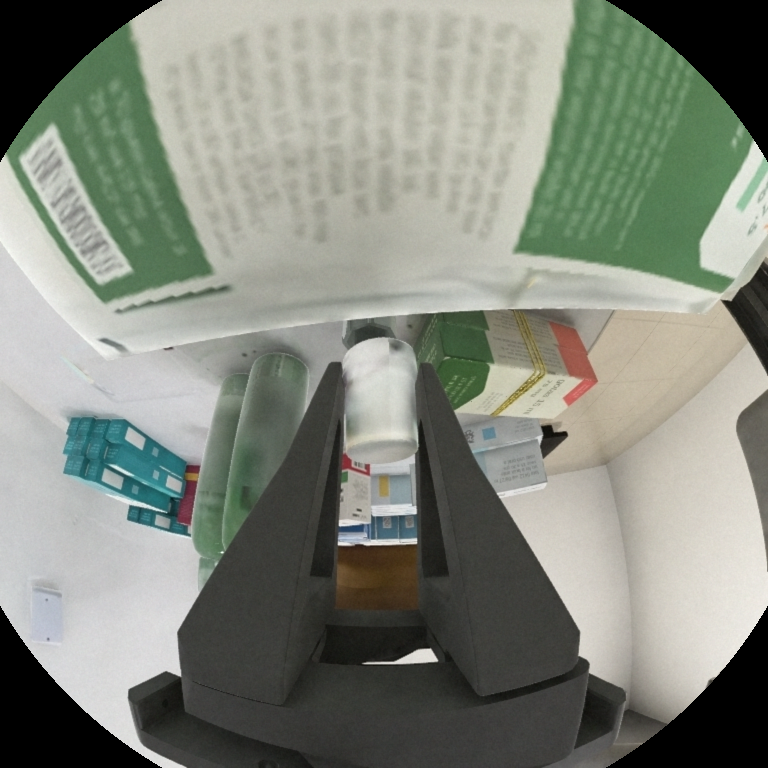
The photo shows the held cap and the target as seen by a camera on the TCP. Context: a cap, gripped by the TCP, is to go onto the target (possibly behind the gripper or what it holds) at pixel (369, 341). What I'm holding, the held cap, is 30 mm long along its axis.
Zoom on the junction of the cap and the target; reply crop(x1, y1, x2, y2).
crop(280, 310, 520, 550)
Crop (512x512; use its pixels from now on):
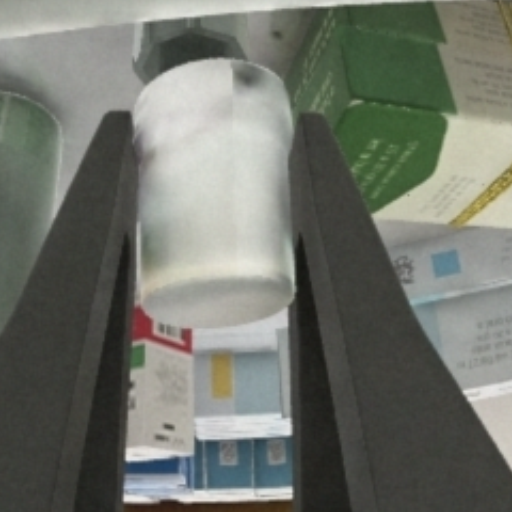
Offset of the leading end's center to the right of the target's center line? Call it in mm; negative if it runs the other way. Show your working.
Leading end at (210, 106), target at (191, 68)
Gap along the axis ≈ 7.1 mm
Pushed straight on, it lands at (209, 68)
Its miss has a component of 18.1 px to the right
Scale that way ≈ 6.81 px/mm
Offset = 18.1 / 6.81 = 2.7 mm
Answer: +2.7
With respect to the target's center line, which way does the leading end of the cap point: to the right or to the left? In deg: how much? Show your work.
Leading end at (210, 106)
20 mm back along its center line: (214, 233)
If it were straight, that would be at (213, 233)
The difference has a component of 0.7 px to the right
At about 8.09 px/mm, that's 0.7 / 8.09 = 0.1 mm
Its rear end leans asin(0.1 / 20) = 0° that way
Answer: 0 degrees
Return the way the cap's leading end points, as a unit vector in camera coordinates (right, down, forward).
[-0.03, -0.83, 0.56]
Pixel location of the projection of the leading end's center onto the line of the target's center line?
(191, 105)
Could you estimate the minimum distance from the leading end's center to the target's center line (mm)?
2.7 mm
